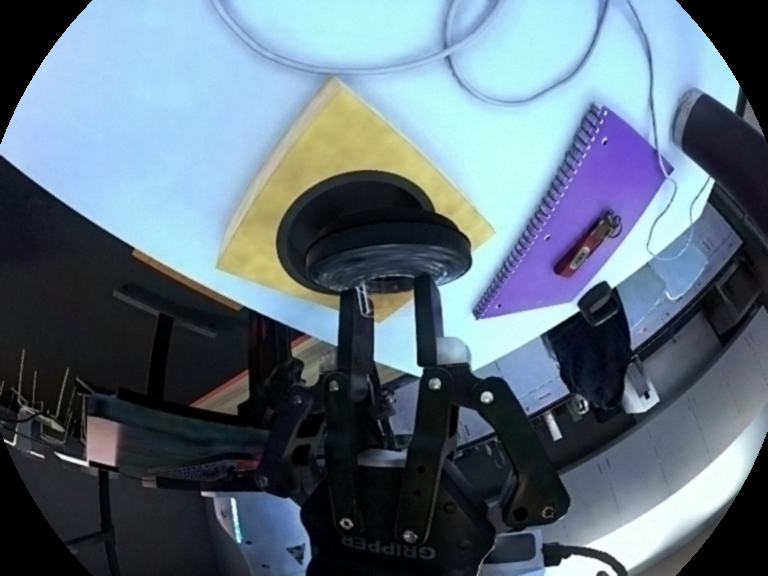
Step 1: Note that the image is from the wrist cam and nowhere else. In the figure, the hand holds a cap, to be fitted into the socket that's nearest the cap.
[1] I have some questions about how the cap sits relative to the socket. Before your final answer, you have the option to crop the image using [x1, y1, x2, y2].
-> [210, 70, 520, 380]
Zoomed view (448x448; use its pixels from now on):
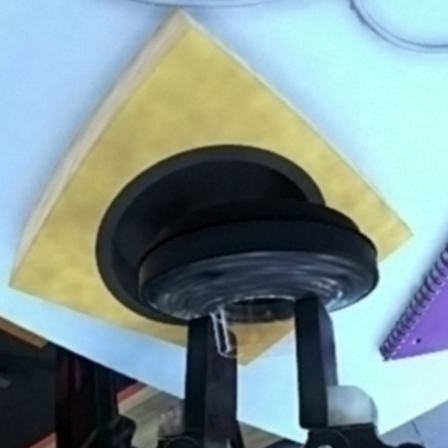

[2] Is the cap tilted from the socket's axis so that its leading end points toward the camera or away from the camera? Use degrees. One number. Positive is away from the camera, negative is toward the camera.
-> -21

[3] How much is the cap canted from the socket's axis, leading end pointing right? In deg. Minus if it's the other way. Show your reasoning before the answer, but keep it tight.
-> Leading end at (256, 252)
30 mm back along its center line: (263, 340)
If it were straight, that would be at (283, 321)
The difference has a component of 24.2 px left
At about 3.34 px/mm, that's 24.2 / 3.34 = 7.2 mm
Its tail end leans asin(7.2 / 30) = 14° that way, so its leading end points right
=> 14

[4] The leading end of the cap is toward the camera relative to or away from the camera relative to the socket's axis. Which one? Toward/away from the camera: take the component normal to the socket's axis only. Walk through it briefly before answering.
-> Leading end at (256, 252), socket at (216, 251)
Gap along the axis ≈ 15.8 mm
Pushed straight in, it lands at (245, 223)
Its miss has a component of 17.7 px toward the camera
Scale that way ≈ 2.01 px/mm
Offset = 17.7 / 2.01 = 8.8 mm
=> Toward

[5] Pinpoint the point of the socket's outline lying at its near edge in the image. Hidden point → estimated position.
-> (183, 167)

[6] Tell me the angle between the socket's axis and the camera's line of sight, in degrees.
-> 43

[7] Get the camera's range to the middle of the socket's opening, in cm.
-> 15.4 cm

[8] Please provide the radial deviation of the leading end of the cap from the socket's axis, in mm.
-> 16.2
